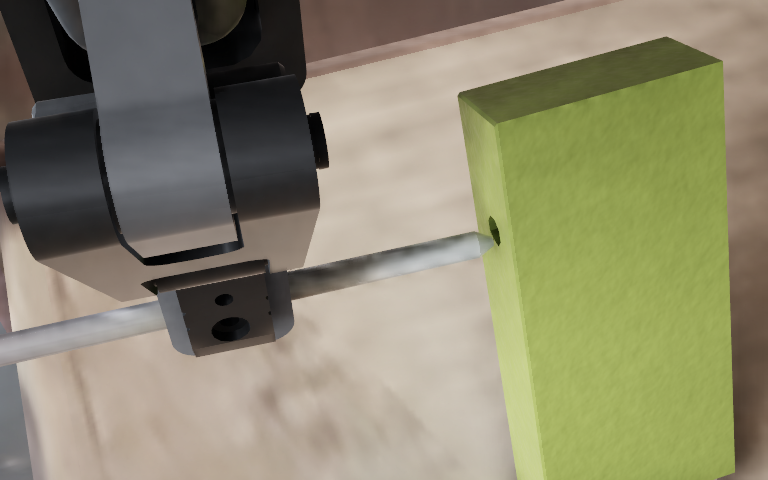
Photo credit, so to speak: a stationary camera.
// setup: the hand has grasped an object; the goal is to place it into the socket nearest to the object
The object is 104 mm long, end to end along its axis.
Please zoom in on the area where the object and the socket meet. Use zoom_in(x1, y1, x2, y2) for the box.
zoom_in(330, 140, 550, 360)
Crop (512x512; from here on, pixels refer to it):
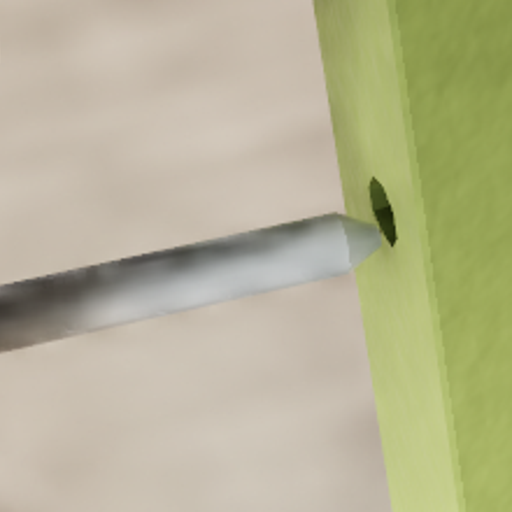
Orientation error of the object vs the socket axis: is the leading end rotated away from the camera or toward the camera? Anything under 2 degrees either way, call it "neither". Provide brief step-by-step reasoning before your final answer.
If it were straight, the object would be seen about 75° from end-on
It's seen about 78° from end-on
Its rear end leans 78 - 75 = 3° away from the camera, so its leading end points toward the camera
So: Toward
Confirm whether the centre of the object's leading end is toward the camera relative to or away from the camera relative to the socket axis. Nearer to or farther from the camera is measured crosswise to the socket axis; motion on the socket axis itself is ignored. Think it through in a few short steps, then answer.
Leading end at (378, 235), socket at (382, 211)
Gap along the axis ≈ 1.3 mm
Pushed straight in, it lands at (392, 230)
Its miss has a component of 4.2 px toward the camera
Scale that way ≈ 3.21 px/mm
Offset = 4.2 / 3.21 = 1.3 mm
So: Toward
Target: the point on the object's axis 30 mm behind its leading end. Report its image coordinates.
(21, 314)
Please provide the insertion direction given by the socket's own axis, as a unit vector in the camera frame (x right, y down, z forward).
[0.95, -0.28, 0.16]
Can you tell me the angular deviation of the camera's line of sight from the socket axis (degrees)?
75 degrees
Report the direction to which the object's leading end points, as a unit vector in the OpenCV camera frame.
[0.97, -0.21, 0.10]
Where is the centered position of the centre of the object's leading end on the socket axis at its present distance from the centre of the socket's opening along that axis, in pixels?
(368, 216)
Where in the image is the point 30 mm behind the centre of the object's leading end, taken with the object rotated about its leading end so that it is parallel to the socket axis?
(28, 338)
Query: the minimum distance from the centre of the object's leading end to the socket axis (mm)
2.2 mm
